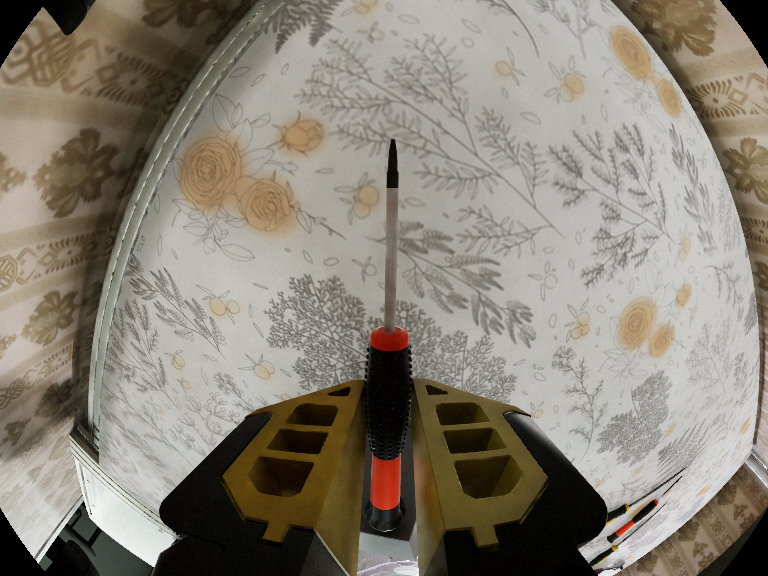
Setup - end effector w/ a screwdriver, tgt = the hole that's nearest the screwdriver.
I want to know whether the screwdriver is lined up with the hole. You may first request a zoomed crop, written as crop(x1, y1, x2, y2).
crop(300, 420, 450, 570)
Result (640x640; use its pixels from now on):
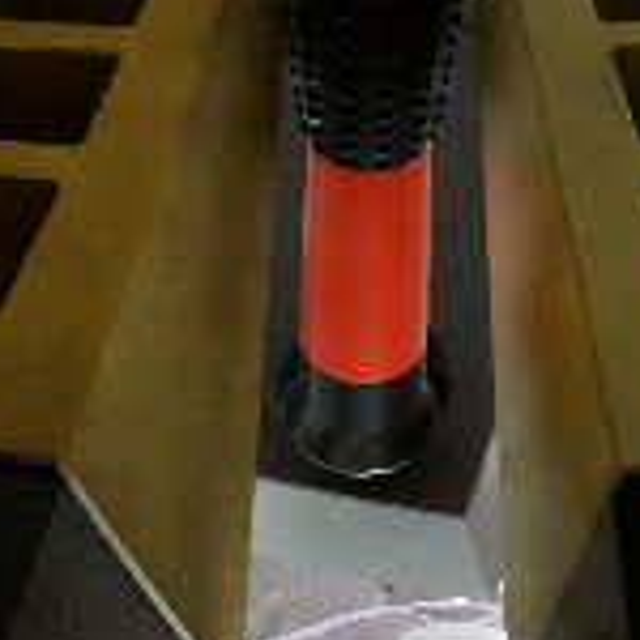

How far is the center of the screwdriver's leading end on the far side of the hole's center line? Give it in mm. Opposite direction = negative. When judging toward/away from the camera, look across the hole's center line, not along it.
-6.2

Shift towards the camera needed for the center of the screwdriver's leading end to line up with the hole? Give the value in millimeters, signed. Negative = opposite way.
-6.2

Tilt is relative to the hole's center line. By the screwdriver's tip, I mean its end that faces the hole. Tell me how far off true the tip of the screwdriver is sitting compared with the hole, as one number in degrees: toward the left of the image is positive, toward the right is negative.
10.5°

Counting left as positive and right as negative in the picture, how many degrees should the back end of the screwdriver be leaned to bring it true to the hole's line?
10.5°
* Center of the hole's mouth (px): (362, 382)
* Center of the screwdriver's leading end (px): (360, 418)
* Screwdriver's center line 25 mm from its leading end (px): (364, 290)
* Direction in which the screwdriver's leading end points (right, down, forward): [-0.01, 0.96, 0.28]
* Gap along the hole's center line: 2.4 mm
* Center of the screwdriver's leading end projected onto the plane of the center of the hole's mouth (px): (364, 429)
